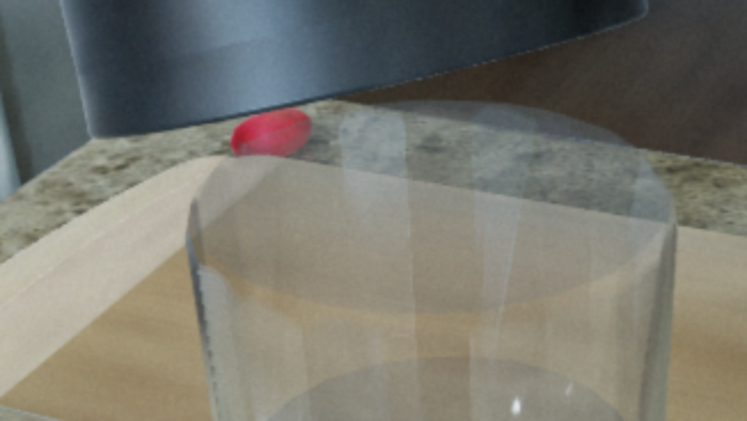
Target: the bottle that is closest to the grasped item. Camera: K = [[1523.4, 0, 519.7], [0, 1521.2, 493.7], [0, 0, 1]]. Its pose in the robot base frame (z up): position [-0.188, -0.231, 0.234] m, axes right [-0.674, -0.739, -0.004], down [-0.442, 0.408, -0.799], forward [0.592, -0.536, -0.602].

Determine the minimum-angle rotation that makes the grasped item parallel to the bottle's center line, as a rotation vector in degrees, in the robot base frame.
[-3, -21, 0]
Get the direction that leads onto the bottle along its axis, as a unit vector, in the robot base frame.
[0.00, 0.00, -1.00]
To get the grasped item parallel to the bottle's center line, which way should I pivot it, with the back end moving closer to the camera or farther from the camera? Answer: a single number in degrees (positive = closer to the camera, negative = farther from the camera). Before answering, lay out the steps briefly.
If it were straight, the grasped item would be seen about 69° from end-on
It's seen about 87° from end-on
Its back end leans 87 - 69 = 18° farther from the camera, so its lower end points closer to the camera
Final answer: 18
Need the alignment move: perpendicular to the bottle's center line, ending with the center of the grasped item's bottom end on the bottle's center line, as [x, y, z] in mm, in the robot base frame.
[-2.1, -4.4, 0.0]
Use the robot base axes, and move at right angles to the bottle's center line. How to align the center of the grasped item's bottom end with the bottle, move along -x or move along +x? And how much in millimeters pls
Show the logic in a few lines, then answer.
Move right ≈ 4.8 mm, along [-0.61, -0.79, 0.00]
Move farther from the camera ≈ 1.0 mm, along [0.79, -0.61, 0.00]
x: 4.8 × -0.61 + 1.0 × 0.79 = -2.1 mm
Final answer: 2.1 mm -x
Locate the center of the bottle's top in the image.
(432, 192)
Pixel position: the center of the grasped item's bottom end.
(371, 73)
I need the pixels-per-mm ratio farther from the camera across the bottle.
4.9
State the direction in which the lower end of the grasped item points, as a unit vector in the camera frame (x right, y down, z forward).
[0.21, 0.92, 0.32]
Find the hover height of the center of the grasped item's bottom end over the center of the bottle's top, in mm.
11.7
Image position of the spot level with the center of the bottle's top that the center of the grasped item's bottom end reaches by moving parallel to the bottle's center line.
(379, 199)
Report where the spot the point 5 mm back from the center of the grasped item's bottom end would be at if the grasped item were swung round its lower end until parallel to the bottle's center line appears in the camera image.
(367, 15)
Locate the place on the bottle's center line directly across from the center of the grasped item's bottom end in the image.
(427, 67)
